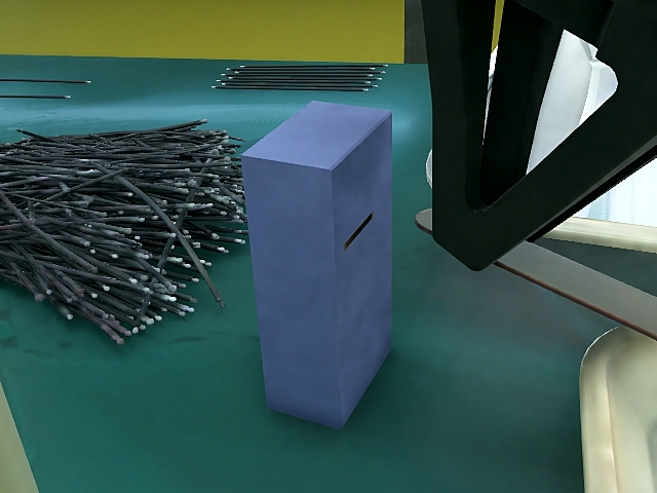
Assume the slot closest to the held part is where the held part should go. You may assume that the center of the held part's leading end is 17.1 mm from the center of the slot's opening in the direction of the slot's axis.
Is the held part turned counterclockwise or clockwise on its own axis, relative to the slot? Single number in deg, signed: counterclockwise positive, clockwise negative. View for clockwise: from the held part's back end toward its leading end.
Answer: -9
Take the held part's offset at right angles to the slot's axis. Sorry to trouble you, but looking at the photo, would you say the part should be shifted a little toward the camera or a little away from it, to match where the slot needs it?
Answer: away
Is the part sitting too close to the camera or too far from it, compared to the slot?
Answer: Too close
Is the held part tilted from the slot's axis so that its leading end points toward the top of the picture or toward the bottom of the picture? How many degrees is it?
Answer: 13° up
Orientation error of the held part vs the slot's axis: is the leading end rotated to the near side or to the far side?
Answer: far side
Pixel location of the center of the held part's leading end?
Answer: (422, 212)
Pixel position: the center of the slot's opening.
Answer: (359, 230)
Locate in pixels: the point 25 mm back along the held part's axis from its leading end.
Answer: (508, 250)
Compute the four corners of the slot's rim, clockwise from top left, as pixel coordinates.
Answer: (371, 212), (371, 218), (345, 249), (345, 243)
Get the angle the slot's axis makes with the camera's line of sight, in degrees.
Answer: 70
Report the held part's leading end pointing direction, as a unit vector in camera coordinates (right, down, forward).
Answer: [-0.75, -0.39, 0.54]
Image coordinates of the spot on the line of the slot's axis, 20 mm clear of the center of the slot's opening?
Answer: (430, 244)
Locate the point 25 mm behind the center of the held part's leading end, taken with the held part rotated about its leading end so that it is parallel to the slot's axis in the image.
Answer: (520, 229)
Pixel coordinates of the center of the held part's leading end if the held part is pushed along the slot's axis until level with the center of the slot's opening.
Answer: (361, 201)
